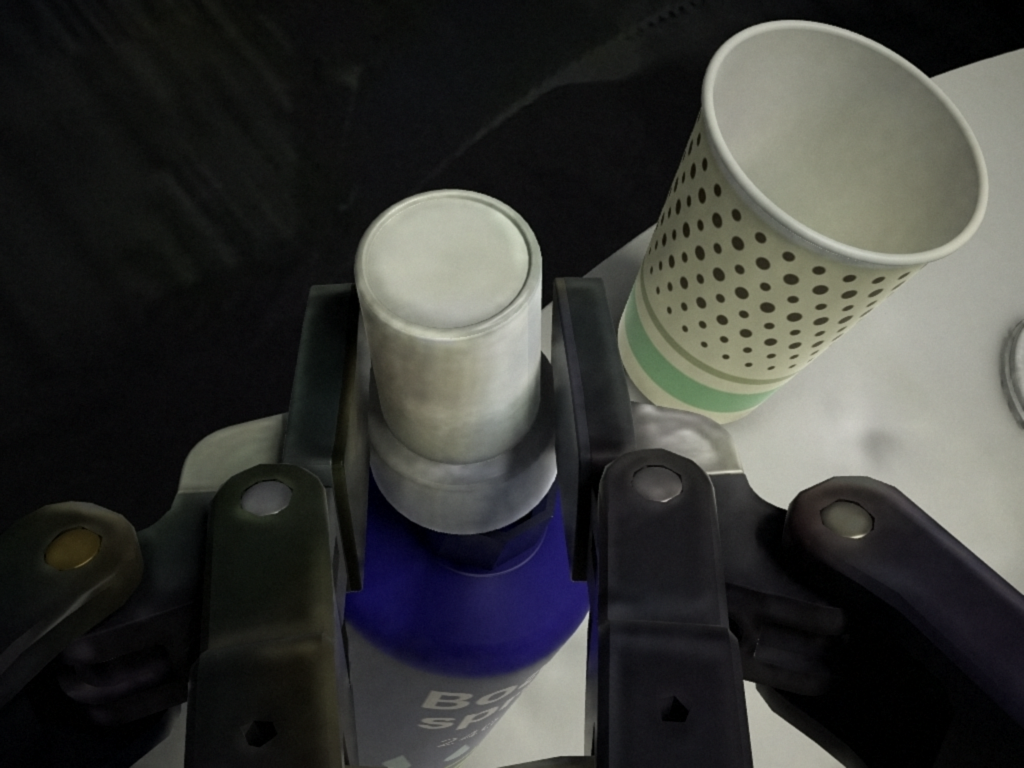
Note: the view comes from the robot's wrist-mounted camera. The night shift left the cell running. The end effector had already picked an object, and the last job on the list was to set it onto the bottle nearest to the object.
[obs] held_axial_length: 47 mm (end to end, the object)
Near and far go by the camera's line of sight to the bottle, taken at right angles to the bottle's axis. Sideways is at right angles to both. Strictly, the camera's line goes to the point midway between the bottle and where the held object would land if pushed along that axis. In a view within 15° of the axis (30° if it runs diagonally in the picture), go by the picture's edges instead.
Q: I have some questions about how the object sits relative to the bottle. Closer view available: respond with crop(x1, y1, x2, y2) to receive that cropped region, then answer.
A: crop(190, 160, 610, 580)
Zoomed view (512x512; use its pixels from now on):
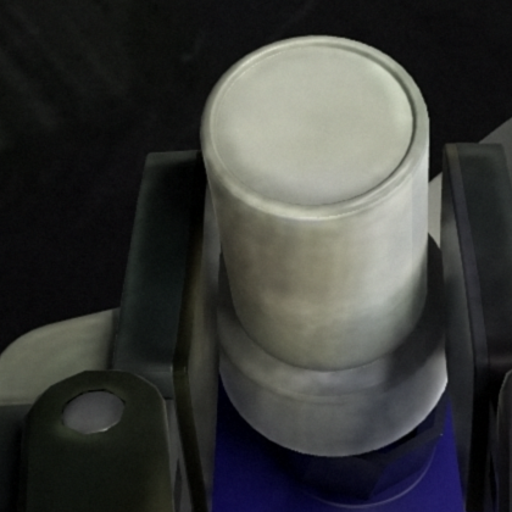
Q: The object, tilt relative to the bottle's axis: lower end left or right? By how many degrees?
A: right, 12.0 degrees
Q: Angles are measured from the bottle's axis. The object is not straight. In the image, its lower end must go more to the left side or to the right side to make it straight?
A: left
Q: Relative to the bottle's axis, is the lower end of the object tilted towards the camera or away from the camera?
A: away
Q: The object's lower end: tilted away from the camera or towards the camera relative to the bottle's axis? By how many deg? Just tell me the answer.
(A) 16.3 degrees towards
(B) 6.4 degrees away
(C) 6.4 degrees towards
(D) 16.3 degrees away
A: B
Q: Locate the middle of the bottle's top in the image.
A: (367, 381)
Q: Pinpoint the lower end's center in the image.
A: (335, 349)
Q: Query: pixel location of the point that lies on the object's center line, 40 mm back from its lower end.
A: (319, 162)
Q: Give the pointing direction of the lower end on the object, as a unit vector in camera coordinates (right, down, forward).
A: [0.00, 0.51, 0.86]
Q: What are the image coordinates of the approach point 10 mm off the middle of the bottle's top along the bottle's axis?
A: (385, 343)
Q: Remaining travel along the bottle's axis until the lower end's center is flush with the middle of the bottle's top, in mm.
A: 6 mm
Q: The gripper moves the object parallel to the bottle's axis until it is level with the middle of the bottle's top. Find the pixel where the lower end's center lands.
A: (326, 372)
